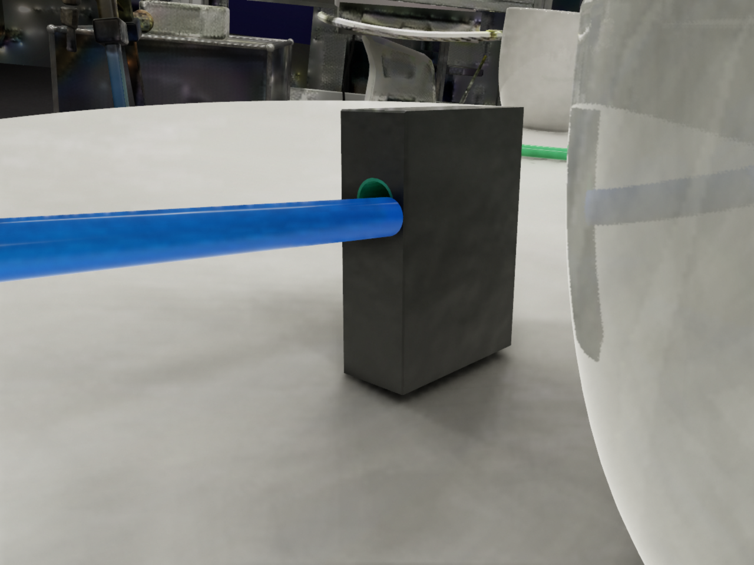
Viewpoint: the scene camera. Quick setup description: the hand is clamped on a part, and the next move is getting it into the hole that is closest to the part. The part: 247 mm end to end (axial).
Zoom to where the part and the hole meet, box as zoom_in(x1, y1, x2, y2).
zoom_in(290, 120, 450, 280)
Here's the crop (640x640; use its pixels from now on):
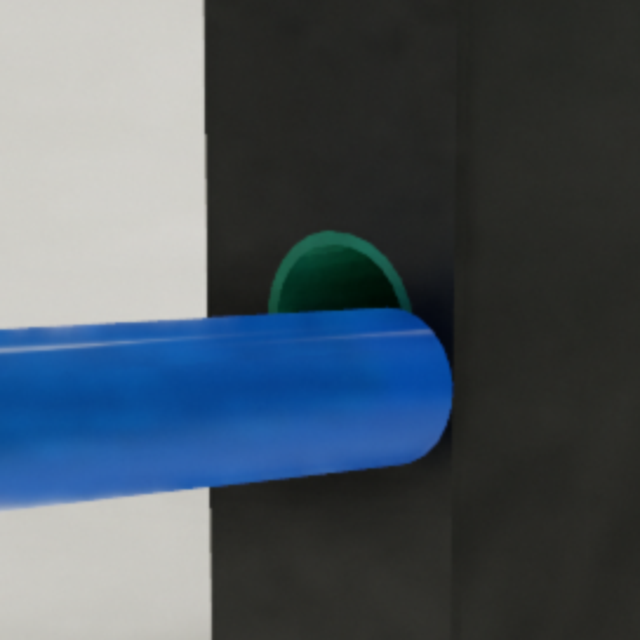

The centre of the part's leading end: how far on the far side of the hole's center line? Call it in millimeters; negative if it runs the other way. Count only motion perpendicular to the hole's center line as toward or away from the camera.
-3.7

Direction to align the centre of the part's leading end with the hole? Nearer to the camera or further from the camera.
further

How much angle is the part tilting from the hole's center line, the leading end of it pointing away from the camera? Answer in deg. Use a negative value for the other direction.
3

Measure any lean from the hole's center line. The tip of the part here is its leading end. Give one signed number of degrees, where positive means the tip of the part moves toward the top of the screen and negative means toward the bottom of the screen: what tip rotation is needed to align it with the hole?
4

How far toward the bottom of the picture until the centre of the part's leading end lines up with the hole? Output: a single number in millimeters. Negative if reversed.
-3.4
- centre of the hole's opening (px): (339, 329)
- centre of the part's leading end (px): (391, 386)
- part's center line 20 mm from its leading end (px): (107, 412)
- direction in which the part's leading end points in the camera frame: [0.66, -0.13, 0.74]
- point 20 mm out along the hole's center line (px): (47, 377)
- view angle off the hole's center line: 44°

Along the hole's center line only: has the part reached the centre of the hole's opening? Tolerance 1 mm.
yes
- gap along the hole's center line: 0.8 mm
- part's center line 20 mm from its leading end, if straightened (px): (97, 442)
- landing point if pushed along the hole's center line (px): (402, 384)
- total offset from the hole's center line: 5.0 mm
